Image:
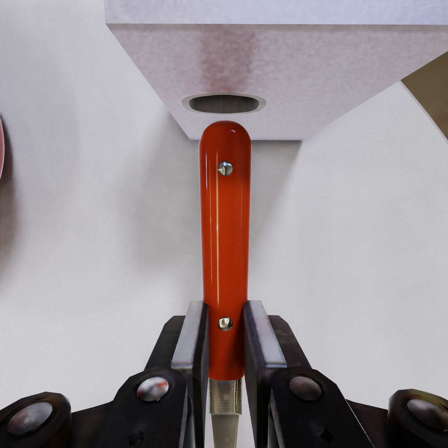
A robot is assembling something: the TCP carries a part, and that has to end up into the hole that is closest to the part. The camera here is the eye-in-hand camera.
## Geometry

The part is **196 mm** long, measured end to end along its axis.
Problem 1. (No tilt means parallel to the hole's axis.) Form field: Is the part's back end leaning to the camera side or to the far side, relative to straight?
The back end leans 5° to the camera side.
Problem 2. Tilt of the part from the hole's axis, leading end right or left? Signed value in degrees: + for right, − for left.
0
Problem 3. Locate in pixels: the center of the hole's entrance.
(224, 105)
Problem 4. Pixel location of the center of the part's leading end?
(225, 121)
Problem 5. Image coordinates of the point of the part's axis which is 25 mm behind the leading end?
(225, 196)
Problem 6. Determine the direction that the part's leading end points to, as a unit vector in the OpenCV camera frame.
[0.00, -1.00, -0.05]
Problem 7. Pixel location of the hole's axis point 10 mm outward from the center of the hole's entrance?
(223, 136)
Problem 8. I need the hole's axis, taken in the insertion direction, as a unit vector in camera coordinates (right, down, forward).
[0.01, -0.99, -0.14]
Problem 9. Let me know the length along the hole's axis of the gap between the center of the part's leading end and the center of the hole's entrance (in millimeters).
5.4
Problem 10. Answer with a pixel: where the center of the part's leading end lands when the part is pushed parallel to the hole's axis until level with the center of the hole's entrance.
(225, 104)
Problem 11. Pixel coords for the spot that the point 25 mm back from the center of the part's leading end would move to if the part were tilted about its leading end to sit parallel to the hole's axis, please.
(224, 196)
